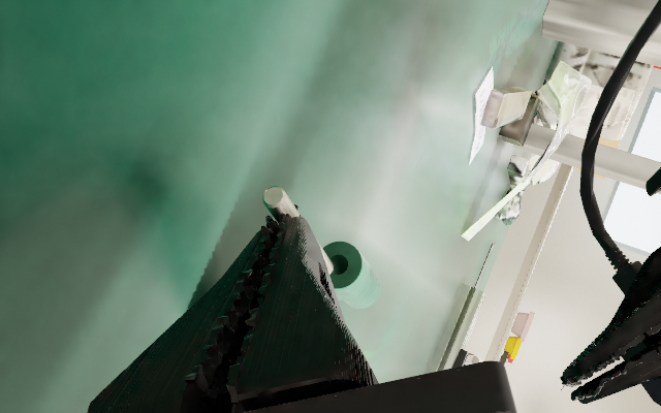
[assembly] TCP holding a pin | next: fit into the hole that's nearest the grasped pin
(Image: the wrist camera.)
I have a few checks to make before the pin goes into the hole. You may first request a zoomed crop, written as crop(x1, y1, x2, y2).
crop(250, 220, 360, 330)
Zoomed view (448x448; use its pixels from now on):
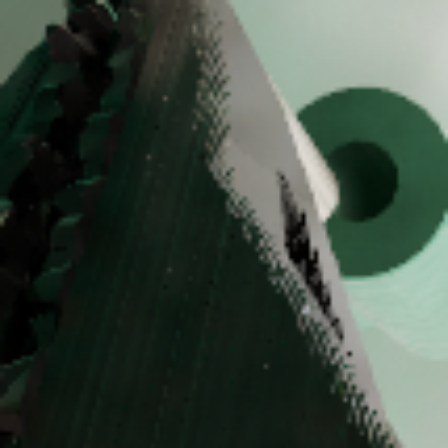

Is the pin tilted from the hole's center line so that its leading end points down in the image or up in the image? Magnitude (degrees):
Unclear from this view: somewhere between 4° up and 37° down. A closer look or another angle would help.

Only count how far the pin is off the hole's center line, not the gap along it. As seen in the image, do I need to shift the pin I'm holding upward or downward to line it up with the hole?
upward

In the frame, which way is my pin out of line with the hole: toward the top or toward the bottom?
bottom

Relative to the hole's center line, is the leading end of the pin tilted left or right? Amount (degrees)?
Can't tell exactly from this view: probably between 34° left and 8° right. I'd look again from closer, or from another side.

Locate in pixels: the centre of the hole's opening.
x=357, y=181

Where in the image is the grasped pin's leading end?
x=301, y=197

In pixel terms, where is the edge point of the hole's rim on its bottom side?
x=357, y=222

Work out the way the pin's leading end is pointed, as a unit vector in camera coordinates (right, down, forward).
[0.22, 0.41, 0.88]

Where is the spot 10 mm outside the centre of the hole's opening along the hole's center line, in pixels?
x=329, y=152

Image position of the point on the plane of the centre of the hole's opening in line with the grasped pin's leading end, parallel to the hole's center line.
x=323, y=217

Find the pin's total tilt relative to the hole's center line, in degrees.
6°
